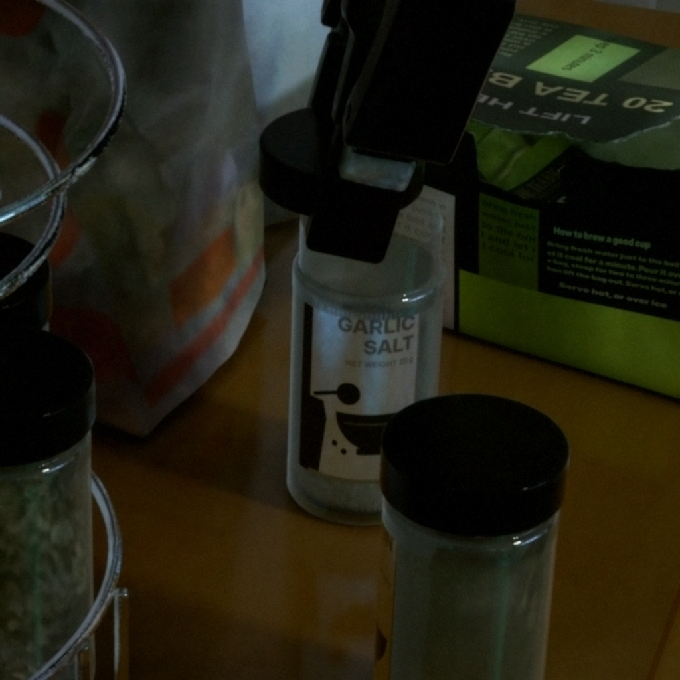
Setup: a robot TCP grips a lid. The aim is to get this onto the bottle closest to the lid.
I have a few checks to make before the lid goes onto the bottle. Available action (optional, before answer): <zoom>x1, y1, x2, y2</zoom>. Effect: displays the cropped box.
<zoom>180, 90, 520, 430</zoom>
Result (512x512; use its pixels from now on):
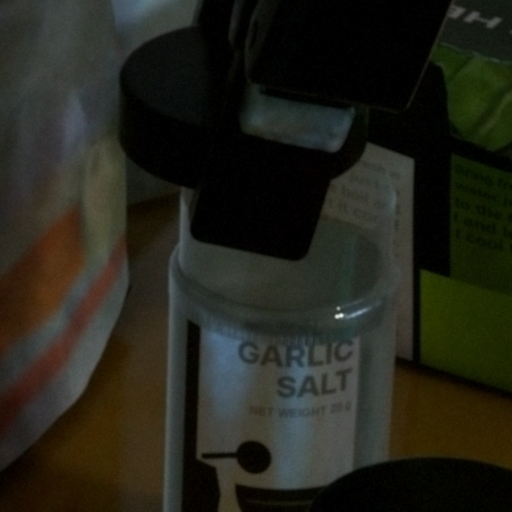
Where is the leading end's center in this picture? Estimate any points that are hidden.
[242, 136]
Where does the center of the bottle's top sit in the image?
[285, 260]
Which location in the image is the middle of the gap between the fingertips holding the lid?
[233, 177]
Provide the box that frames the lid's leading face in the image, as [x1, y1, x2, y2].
[116, 78, 366, 197]
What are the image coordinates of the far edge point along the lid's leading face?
[245, 78]
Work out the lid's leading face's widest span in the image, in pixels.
250 px
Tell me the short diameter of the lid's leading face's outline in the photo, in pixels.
117 px
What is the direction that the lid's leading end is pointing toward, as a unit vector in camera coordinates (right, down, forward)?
[-0.03, 0.85, 0.52]
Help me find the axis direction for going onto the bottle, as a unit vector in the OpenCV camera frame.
[-0.03, 0.86, 0.50]
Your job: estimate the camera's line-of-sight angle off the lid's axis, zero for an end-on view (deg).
62°
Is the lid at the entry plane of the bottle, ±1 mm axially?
No
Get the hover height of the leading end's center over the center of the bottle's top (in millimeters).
28.3 mm
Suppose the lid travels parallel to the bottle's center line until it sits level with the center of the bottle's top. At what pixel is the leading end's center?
[236, 273]
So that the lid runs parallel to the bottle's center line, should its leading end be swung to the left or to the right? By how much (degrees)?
0°
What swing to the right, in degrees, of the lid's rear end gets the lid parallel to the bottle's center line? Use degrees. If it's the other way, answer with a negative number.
0
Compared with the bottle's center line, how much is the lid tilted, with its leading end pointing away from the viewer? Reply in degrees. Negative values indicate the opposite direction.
1
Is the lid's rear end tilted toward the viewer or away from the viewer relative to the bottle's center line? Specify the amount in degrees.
Toward, 1°
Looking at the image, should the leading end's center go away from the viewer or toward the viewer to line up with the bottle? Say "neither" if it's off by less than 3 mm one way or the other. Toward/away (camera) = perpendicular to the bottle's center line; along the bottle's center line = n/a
Away
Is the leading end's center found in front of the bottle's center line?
Yes
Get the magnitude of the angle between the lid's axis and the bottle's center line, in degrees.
1°
